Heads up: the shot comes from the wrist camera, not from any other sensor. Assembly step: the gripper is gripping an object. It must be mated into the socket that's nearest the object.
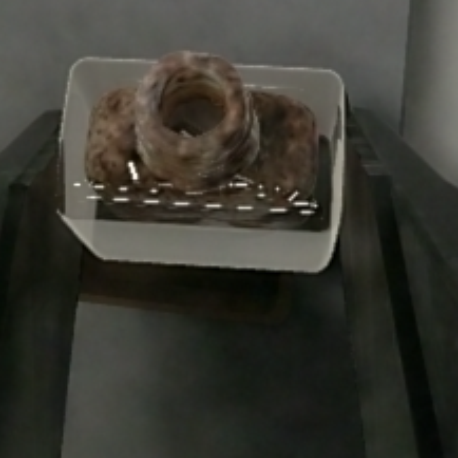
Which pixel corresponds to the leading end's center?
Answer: x=214, y=198
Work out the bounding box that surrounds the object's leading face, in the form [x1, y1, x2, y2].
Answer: [91, 127, 333, 274]
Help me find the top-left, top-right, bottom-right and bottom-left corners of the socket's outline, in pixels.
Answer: x=57, y=146, x=288, y=169, x=276, y=317, x=46, y=289
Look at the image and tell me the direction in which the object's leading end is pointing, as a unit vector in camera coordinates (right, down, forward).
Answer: [0.03, 0.38, 0.92]
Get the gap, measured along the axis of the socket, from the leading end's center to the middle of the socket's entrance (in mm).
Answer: 8.3
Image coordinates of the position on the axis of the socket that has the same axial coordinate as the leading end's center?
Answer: x=153, y=241
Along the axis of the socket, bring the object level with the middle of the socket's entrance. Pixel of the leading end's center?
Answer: x=223, y=189
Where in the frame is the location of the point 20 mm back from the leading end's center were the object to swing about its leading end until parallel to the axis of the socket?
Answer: x=189, y=224
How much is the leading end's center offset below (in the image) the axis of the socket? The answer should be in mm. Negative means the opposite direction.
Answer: -6.6
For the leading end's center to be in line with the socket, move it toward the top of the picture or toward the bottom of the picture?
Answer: down
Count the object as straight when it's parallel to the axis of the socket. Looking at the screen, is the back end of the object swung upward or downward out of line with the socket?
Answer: upward
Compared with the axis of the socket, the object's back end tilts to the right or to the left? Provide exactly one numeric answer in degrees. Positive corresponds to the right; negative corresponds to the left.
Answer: 6
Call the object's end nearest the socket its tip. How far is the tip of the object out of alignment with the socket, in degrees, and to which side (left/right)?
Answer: 6 degrees, left
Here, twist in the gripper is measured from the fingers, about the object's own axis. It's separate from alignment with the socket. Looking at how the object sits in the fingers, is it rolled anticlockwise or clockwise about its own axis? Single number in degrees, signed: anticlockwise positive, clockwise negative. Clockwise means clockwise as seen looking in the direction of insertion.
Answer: -5
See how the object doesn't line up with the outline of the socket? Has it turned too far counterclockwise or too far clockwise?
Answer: counterclockwise
